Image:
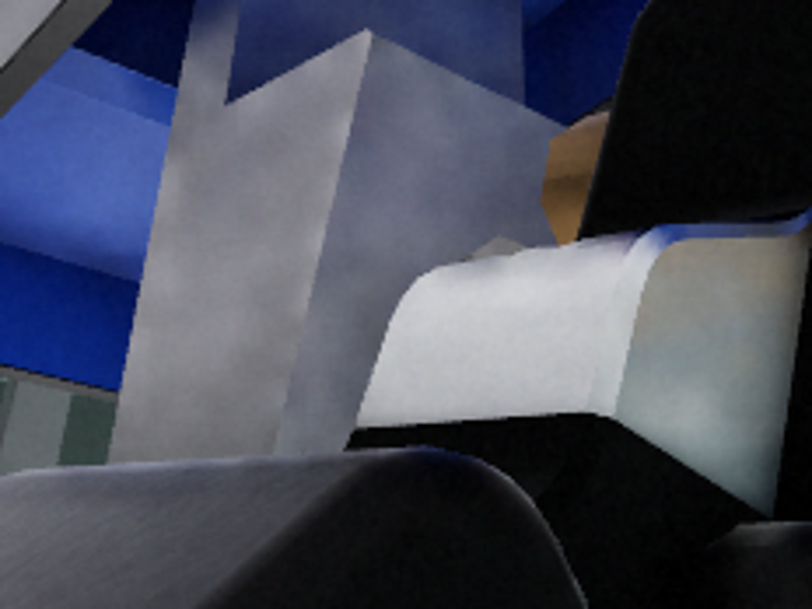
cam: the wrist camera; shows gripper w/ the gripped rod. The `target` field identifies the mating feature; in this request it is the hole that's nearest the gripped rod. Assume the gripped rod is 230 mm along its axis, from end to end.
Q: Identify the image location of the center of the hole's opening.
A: (512, 319)

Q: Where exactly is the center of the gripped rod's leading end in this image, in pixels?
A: (591, 200)

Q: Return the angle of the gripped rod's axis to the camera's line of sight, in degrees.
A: 48

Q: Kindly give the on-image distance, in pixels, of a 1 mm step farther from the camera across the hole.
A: 9.4

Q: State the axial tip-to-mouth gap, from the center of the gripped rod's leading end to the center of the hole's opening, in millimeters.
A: 12.7

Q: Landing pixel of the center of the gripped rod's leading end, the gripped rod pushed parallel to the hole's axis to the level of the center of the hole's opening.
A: (491, 231)

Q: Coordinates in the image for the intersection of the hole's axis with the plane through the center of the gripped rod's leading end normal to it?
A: (614, 295)

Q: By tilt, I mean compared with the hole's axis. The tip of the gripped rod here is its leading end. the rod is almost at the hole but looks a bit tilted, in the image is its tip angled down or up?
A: its tip is angled up.

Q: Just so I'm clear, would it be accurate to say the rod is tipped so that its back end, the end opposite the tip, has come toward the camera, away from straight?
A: No

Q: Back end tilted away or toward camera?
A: away

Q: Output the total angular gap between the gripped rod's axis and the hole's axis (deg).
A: 6
